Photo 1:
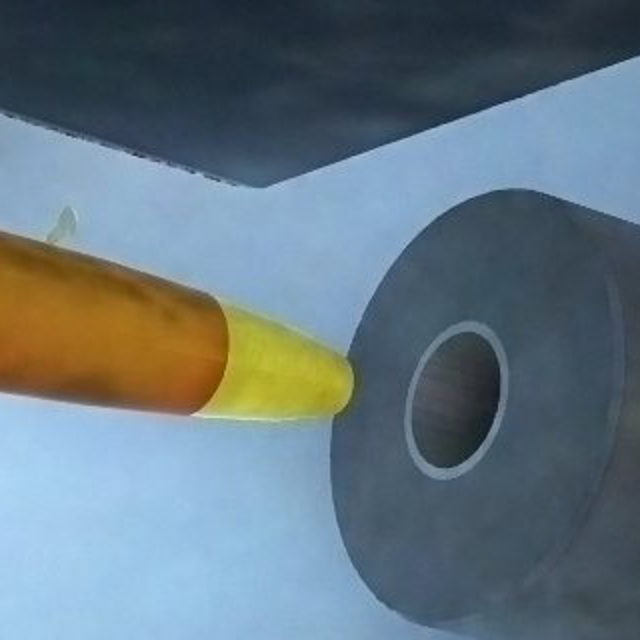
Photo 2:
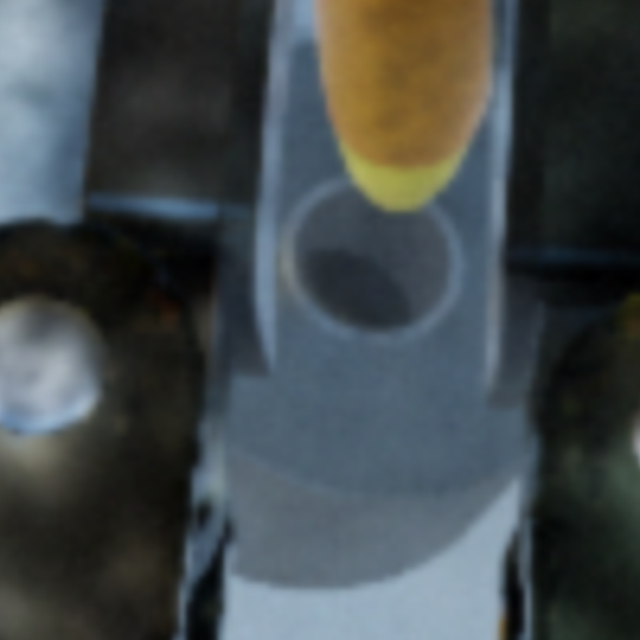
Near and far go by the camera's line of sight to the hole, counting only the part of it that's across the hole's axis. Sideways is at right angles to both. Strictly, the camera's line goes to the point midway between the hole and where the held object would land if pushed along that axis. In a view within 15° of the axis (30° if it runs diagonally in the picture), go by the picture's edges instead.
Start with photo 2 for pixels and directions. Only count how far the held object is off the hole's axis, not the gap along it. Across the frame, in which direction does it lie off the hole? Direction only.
left
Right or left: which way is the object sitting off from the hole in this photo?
left
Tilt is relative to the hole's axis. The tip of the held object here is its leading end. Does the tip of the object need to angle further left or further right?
Further left
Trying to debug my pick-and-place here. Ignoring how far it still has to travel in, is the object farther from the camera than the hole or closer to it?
Farther
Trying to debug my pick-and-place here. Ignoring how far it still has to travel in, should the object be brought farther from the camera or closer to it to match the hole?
Closer
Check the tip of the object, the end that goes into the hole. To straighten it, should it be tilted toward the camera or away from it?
Toward the camera
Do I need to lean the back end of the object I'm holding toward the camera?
No.
